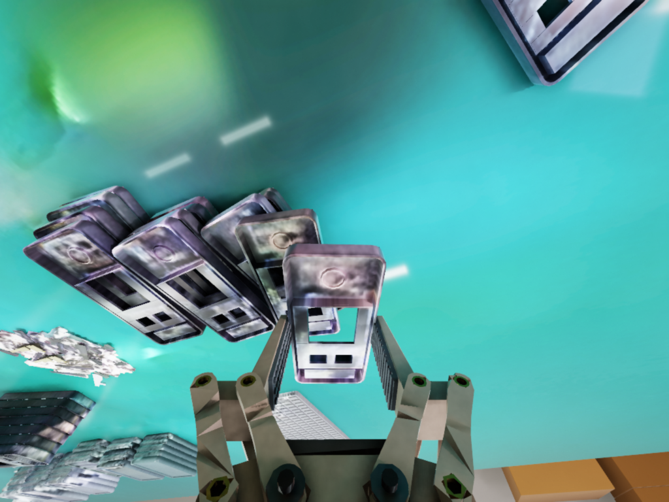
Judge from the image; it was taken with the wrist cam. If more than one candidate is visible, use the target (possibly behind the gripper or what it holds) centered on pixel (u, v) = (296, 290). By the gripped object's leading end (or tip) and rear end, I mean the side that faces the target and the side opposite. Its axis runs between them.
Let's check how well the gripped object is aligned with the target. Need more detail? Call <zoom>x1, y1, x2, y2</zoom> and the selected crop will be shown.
<zoom>150, 150, 460, 460</zoom>
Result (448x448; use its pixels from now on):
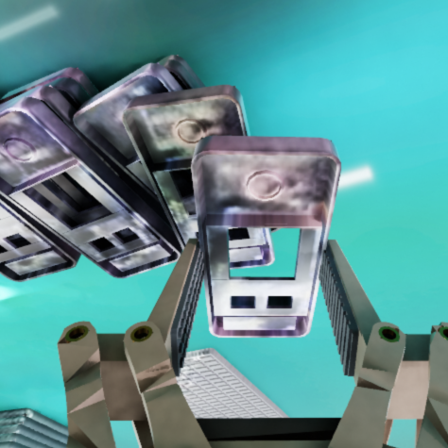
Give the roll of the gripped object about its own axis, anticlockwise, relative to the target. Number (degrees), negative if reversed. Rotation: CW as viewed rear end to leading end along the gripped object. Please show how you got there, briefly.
Across its leading end, its midline runs from (205, 244) to (318, 245)
Matched to the target, that would run from (207, 251) to (318, 238)
So it's rolled about 10° clockwise
Answer: -10
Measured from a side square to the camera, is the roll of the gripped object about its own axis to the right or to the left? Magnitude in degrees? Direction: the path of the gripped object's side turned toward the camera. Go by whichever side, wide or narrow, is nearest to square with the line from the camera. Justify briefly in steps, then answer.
Across its leading end, its midline runs from (205, 244) to (318, 245)
Square to the camera, that would run from (206, 245) to (318, 244)
So it's rolled about 2° to the right
Answer: 2 degrees right
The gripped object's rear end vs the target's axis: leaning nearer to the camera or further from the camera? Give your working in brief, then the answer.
If it were straight, the gripped object would be seen about 53° from end-on
It's seen about 50° from end-on
Its rear end leans 53 - 50 = 3° nearer to the camera, so its leading end points further from the camera
Answer: nearer
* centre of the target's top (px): (211, 202)
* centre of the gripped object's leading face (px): (262, 245)
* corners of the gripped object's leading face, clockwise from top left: (195, 133), (337, 135), (306, 317), (213, 317)
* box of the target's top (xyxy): [114, 92, 277, 274]
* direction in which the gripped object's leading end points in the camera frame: [-0.02, -0.57, 0.82]
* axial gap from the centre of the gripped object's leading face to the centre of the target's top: 28.6 mm
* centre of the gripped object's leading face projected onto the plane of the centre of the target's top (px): (262, 202)
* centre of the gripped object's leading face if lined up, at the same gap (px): (204, 245)
